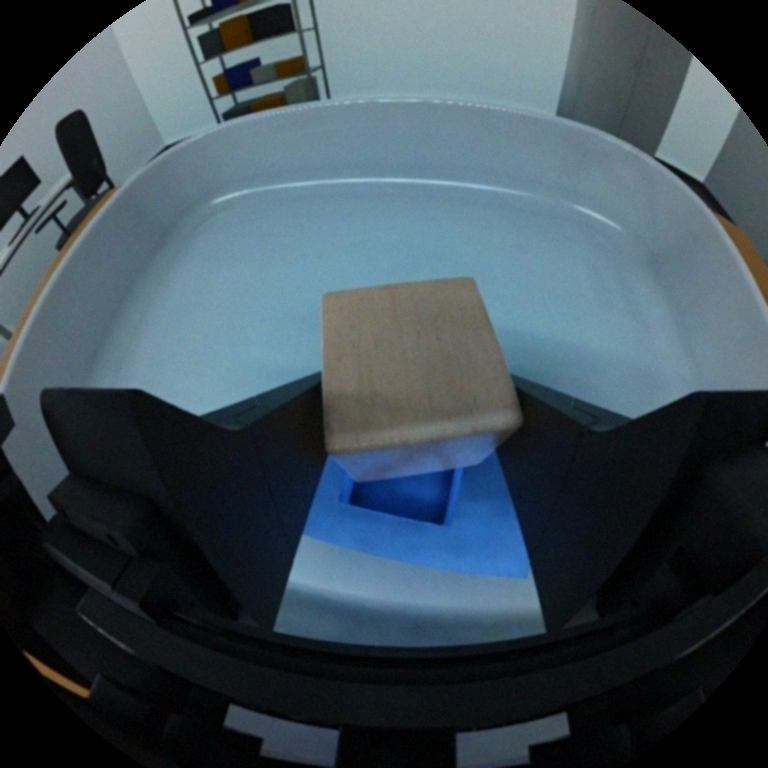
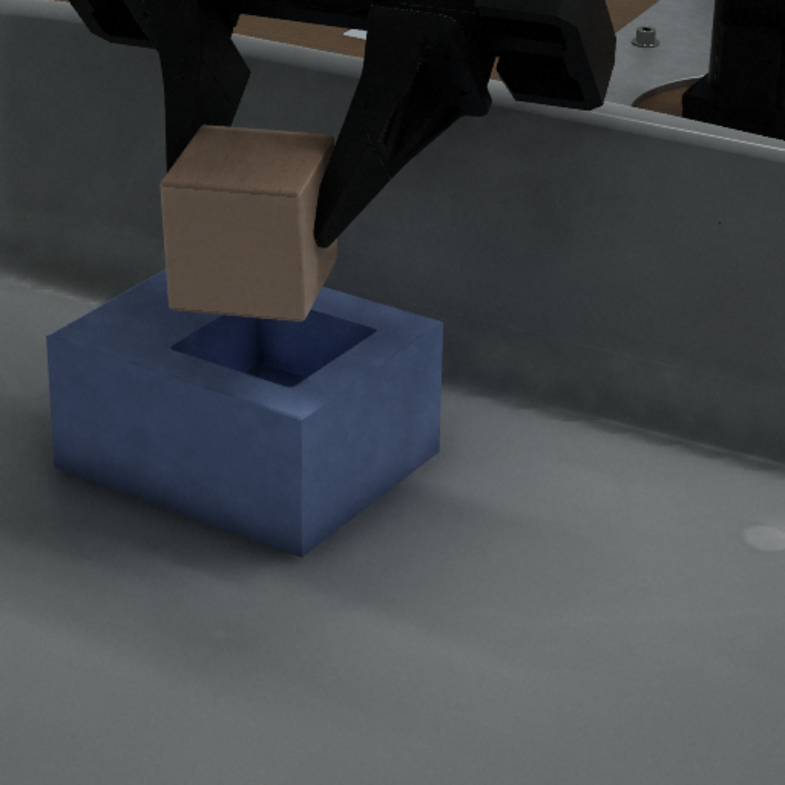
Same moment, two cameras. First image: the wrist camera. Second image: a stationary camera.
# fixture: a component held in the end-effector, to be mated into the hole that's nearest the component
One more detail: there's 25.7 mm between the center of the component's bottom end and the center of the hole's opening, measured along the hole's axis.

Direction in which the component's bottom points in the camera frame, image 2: [0.01, 0.86, 0.50]

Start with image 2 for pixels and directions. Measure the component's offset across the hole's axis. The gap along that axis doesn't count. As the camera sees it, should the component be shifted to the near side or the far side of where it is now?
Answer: the far side
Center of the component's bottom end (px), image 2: (255, 284)
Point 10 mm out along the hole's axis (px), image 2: (274, 312)
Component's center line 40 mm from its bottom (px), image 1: (412, 358)
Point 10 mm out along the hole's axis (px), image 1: (406, 456)
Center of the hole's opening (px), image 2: (274, 339)
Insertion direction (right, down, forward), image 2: [-0.02, 0.88, 0.47]
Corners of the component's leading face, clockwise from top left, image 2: (208, 247), (338, 259), (304, 324), (167, 311)

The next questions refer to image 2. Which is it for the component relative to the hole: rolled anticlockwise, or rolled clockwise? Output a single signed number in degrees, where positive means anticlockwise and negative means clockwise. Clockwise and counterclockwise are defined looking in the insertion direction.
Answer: 21

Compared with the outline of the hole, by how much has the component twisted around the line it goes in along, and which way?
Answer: Anticlockwise, 21°.

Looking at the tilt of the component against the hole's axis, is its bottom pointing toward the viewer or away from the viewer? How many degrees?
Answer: Away, 2 deg

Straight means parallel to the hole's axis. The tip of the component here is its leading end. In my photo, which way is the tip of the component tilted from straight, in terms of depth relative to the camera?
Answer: Away from the camera

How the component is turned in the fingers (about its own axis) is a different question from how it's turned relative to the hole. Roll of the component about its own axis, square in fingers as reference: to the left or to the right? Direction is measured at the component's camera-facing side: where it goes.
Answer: Right
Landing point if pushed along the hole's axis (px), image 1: (408, 431)
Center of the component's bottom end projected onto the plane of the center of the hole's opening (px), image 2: (256, 355)
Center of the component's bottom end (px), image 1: (409, 413)
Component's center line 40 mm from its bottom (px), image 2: (249, 172)
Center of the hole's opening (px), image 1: (406, 460)

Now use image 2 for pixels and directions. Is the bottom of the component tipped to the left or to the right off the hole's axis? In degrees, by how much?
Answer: Right, 2 deg

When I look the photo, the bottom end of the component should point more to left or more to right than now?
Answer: left

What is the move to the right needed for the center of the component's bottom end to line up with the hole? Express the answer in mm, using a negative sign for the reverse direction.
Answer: 6.1

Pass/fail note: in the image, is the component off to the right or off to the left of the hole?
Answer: Off to the left

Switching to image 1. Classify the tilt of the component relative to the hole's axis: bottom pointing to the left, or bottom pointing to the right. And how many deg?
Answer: Left, 1 deg

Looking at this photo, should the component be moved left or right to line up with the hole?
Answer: It should be moved left.

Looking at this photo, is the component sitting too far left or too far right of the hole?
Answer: It's sitting too far right.
